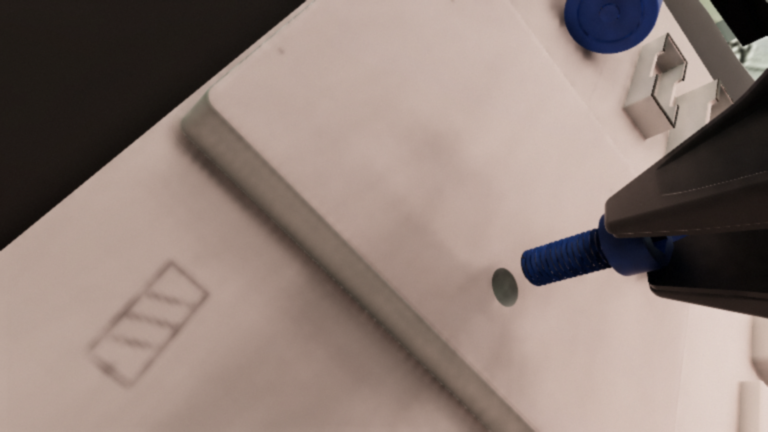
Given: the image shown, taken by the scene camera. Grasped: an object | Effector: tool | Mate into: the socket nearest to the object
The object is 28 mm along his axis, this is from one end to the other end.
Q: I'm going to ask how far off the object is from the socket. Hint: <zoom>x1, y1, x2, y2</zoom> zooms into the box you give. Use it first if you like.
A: <zoom>460, 160, 690, 390</zoom>
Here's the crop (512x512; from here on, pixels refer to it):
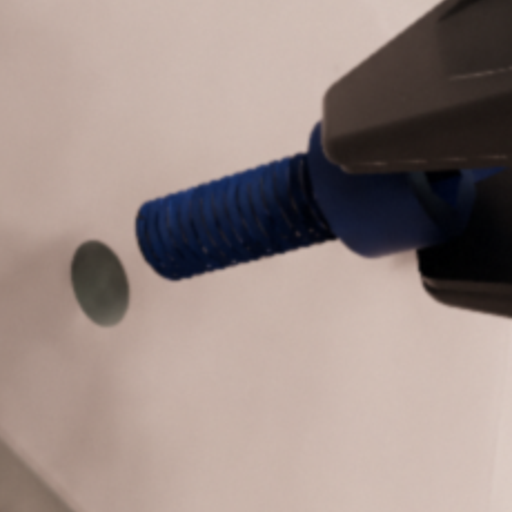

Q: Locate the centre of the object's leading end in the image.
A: (159, 241)

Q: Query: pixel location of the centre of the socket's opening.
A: (101, 283)

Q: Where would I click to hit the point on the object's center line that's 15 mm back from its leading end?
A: (295, 203)

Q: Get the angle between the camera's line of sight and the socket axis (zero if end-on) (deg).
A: 52°

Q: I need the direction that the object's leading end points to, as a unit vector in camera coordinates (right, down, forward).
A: [-0.62, 0.30, 0.72]

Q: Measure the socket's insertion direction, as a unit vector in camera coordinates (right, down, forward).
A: [-0.62, 0.28, 0.74]

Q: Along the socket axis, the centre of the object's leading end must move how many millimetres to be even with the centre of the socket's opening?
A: 9 mm

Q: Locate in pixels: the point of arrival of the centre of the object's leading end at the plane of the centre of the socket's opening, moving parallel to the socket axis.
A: (91, 259)

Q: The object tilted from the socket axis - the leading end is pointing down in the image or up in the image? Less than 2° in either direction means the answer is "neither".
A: neither

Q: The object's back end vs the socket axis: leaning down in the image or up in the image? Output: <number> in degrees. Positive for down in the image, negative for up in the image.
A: -1

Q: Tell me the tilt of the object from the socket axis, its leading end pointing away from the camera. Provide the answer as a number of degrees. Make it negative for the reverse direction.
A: -1

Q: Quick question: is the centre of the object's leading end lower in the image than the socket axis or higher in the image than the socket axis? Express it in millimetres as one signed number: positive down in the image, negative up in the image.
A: -3

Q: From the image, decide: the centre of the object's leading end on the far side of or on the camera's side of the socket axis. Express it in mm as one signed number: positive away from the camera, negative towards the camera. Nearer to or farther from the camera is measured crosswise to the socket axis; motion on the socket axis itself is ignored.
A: -1
